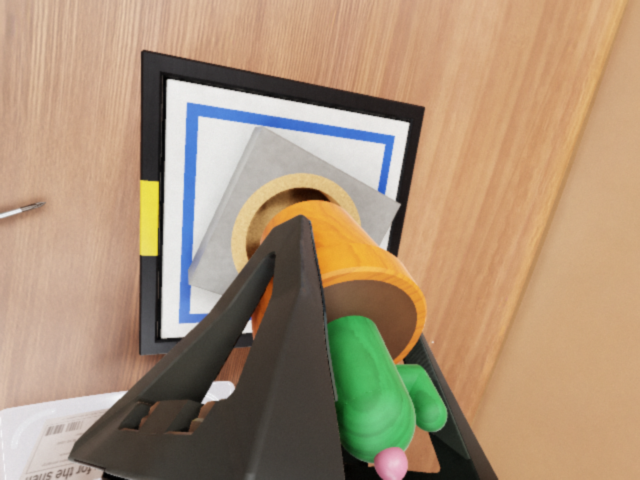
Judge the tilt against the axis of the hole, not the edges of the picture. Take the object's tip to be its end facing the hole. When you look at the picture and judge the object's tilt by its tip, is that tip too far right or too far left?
The tip is too far right.
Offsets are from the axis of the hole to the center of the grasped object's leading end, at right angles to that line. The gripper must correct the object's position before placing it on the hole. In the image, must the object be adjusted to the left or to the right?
To the left
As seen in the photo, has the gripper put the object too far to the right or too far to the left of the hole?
It has put it too far to the right.
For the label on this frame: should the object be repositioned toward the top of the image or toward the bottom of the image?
Bottom
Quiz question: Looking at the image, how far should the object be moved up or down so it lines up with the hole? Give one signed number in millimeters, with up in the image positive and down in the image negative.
-1.4 mm
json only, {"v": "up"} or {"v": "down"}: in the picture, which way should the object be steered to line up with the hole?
{"v": "down"}
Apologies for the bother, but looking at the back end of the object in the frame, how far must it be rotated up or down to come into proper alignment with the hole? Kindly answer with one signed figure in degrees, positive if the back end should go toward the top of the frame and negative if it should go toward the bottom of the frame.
+17°
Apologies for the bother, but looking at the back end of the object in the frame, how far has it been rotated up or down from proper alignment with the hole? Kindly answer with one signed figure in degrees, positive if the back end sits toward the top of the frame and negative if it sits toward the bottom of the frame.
-17°
